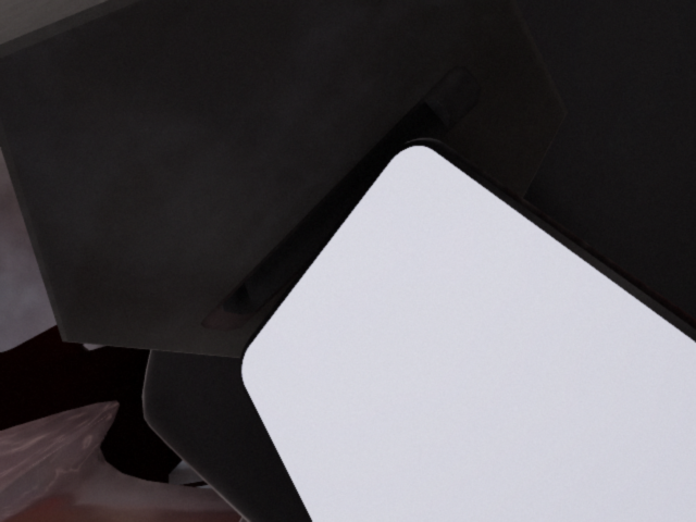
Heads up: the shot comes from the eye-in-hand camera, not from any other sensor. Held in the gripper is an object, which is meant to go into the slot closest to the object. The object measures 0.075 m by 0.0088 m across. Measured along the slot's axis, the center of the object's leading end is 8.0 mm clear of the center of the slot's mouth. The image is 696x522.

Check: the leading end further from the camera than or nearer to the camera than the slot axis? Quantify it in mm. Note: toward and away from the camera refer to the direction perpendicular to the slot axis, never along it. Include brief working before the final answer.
Leading end at (320, 256), slot at (325, 224)
Gap along the axis ≈ 8.0 mm
Pushed straight in, it lands at (309, 233)
Its miss has a component of 1.6 px further from the camera
Scale that way ≈ 2.51 px/mm
Offset = 1.6 / 2.51 = 0.6 mm
=> 0.6 mm further

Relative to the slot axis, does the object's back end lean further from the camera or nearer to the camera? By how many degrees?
3° nearer

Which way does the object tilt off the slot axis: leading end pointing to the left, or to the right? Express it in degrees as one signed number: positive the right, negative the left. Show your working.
Leading end at (320, 256)
50 mm back along its center line: (461, 431)
If it were straight, that would be at (416, 462)
The difference has a component of 53.9 px to the right
At about 5.63 px/mm, that's 53.9 / 5.63 = 9.6 mm
Its back end leans asin(9.6 / 50) = 11° that way, so its leading end points to the left
=> -11

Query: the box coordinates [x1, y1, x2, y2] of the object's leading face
[235, 137, 414, 351]

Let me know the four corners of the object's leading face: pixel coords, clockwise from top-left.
(396, 137), (414, 152), (259, 351), (235, 350)

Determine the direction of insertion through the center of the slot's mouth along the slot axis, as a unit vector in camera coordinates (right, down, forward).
[-0.38, -0.74, 0.55]

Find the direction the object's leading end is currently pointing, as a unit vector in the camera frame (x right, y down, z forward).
[-0.53, -0.62, 0.58]

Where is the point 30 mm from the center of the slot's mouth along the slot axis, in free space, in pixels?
(374, 321)
